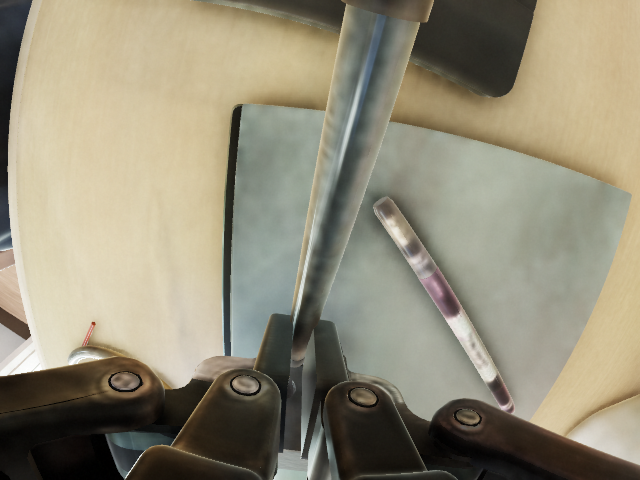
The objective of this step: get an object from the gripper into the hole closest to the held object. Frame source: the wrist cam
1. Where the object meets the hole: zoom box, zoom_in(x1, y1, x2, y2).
zoom_in(210, 250, 360, 400)
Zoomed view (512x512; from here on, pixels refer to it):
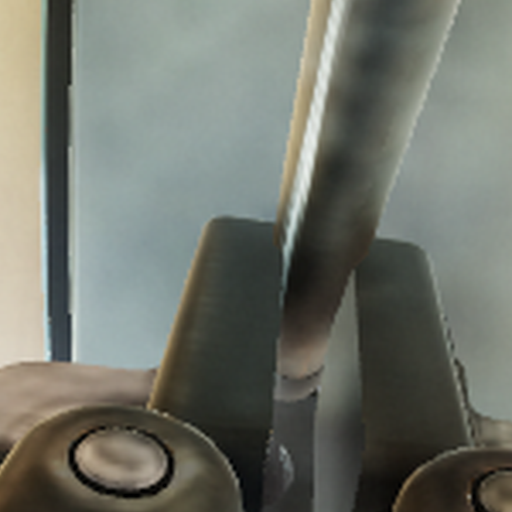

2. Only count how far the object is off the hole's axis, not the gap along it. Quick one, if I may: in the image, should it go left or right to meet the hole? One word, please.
left

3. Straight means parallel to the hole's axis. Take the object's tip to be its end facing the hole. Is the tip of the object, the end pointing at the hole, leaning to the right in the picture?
No

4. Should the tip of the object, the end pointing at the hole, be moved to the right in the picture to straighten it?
Yes

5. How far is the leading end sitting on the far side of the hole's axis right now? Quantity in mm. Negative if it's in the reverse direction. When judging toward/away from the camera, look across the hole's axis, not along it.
2.6

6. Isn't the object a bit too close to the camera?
No

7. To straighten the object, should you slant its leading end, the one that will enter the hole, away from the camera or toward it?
toward

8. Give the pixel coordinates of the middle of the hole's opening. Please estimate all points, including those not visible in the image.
(249, 471)

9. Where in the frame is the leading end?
(287, 369)

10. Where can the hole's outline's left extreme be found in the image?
(206, 474)

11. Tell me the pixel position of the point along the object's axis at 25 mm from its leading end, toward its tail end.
(306, 294)

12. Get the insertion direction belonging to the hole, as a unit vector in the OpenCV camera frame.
[-0.03, 0.81, 0.58]

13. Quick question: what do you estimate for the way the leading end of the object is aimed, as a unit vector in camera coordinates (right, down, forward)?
[-0.14, 0.60, 0.79]

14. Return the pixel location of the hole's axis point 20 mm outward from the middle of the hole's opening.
(238, 386)

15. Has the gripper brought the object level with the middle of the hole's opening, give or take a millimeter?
no

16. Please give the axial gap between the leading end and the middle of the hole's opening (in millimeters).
18.7

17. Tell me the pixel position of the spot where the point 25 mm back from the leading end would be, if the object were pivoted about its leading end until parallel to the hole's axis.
(279, 224)

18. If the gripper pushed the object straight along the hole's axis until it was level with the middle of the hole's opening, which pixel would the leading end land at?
(292, 449)

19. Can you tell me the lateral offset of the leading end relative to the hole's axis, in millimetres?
6.1
